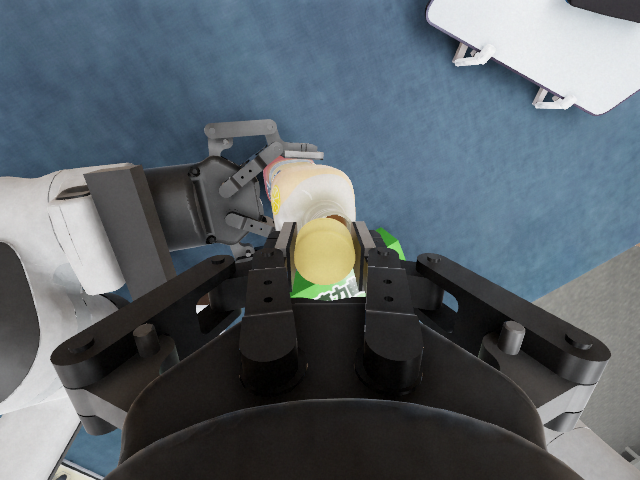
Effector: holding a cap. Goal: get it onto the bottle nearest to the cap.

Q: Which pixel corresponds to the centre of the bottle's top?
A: (333, 234)
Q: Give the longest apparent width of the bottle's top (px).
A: 45 px
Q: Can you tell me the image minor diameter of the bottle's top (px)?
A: 40 px
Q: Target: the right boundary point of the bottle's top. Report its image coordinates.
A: (354, 232)
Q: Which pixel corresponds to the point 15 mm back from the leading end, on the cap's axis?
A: (324, 256)
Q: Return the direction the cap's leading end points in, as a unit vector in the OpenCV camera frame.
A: [0.00, -0.40, 0.92]
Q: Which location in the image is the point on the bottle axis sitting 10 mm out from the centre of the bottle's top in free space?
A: (337, 240)
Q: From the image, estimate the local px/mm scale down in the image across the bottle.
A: 1.6
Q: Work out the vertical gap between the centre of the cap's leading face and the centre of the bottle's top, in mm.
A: 8.5 mm
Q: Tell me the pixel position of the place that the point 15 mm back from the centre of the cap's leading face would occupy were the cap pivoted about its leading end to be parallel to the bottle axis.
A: (331, 255)
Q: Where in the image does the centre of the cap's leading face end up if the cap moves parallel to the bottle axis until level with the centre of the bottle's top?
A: (320, 238)
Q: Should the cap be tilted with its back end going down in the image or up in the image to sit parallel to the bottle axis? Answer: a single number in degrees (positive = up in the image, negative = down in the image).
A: 2.0
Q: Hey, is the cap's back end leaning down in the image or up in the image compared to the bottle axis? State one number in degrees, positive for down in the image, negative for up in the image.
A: 2.0
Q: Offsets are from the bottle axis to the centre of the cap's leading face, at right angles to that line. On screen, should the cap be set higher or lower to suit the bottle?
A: higher
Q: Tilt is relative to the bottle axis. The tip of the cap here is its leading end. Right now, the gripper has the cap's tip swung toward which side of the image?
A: Right
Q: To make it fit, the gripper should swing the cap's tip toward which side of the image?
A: Left
